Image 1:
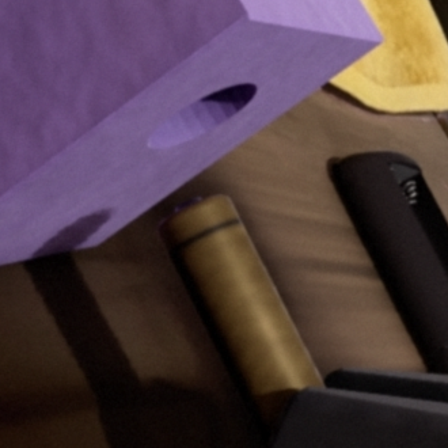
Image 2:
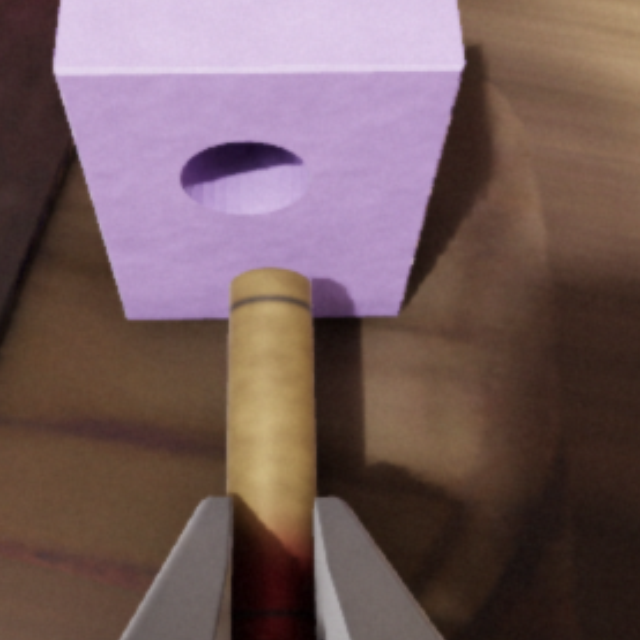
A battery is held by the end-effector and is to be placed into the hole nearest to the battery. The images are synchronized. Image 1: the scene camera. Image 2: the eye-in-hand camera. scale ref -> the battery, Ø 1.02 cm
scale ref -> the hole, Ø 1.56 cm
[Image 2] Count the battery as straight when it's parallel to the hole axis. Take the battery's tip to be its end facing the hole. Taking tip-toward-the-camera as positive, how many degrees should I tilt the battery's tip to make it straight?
-4 degrees

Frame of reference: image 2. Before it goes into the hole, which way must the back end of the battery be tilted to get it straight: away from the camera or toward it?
The back end must be tilted 4° toward the camera.

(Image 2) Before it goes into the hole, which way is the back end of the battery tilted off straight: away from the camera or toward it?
The back end is tilted 4° away from the camera.

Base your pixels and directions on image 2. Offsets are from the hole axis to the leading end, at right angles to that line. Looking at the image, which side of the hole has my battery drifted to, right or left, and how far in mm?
Right, 2.9 mm

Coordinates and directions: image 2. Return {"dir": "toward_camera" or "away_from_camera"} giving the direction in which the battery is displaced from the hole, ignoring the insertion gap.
{"dir": "away_from_camera"}

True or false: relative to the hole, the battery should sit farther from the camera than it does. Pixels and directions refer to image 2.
False

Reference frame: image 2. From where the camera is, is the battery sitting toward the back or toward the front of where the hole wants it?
back
